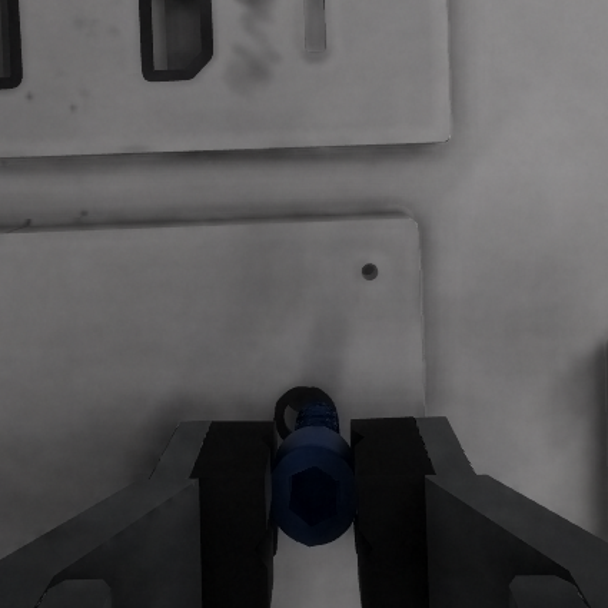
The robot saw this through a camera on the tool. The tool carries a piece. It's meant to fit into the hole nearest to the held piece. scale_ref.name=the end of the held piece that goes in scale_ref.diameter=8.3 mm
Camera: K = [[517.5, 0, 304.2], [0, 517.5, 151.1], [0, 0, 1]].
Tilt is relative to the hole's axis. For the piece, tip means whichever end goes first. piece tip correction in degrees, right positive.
-3
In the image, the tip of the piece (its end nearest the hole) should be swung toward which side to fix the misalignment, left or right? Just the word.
left
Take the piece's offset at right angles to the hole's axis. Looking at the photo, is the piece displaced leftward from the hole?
No
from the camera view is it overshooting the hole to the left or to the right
to the right
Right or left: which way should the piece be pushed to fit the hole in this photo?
It should be pushed to the left.
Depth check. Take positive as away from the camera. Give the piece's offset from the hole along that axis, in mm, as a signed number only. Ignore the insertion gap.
-1.6
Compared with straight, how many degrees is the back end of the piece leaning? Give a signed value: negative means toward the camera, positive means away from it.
-11°
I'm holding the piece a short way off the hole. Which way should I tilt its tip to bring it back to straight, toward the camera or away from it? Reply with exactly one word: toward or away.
toward
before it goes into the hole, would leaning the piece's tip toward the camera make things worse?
no
